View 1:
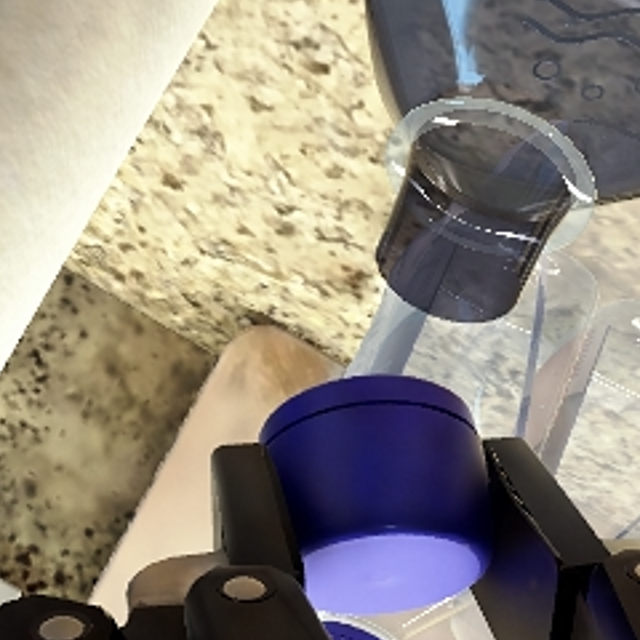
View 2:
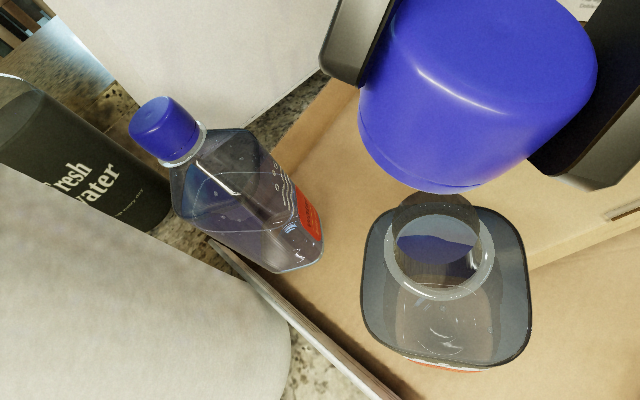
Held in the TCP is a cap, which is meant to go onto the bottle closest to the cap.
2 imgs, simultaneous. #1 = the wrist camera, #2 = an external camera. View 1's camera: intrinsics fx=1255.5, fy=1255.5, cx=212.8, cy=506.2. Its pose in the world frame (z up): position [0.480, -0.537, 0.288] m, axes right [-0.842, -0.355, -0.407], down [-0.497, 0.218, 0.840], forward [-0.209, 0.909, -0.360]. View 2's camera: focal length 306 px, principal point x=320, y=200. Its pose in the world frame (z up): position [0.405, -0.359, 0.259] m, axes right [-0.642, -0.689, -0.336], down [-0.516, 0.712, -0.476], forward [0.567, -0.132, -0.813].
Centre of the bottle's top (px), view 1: x=446, y=275
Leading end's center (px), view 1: x=364, y=430
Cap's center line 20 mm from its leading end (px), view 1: x=379, y=564
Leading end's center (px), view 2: x=428, y=129
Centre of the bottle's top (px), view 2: x=433, y=223
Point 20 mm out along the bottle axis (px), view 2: x=430, y=186
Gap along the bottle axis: 32 mm
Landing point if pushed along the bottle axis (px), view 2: x=434, y=204
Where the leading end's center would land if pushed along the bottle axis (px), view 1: x=444, y=249

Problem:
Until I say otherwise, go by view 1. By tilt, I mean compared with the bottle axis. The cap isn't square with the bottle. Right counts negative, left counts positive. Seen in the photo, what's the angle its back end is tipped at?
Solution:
-26°

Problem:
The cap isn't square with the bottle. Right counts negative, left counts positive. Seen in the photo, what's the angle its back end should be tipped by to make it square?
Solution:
26°

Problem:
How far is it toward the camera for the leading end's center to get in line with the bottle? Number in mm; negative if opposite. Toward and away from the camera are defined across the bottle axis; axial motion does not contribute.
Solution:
-6

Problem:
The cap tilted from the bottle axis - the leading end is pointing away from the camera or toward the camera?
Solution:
Away

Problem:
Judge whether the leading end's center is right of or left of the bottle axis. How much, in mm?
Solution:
Left, 2 mm

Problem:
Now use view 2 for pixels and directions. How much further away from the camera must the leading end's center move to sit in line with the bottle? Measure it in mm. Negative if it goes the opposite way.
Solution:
-6
